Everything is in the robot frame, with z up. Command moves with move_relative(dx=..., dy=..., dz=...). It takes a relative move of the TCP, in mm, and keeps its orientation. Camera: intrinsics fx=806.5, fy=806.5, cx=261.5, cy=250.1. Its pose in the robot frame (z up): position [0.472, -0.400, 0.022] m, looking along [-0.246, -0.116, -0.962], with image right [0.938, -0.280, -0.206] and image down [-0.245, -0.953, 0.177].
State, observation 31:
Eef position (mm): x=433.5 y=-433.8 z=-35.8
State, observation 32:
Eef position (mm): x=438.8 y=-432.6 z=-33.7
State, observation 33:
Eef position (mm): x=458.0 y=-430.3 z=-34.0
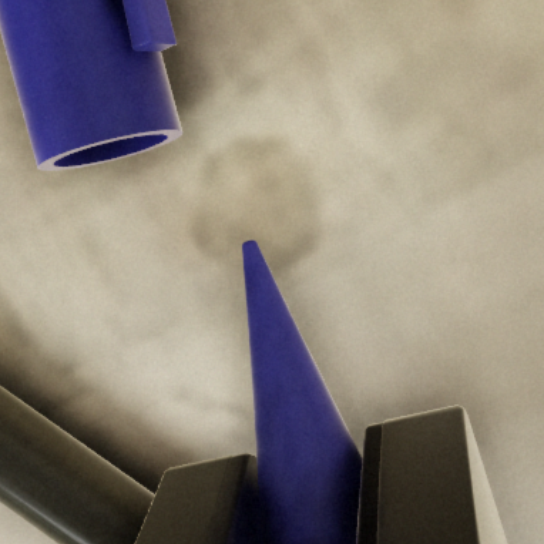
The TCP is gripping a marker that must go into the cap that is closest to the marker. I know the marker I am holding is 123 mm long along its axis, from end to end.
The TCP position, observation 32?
x=438.8 y=-432.6 z=-33.7
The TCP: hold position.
move_relative(dx=0.0, dy=0.0, dz=0.0)
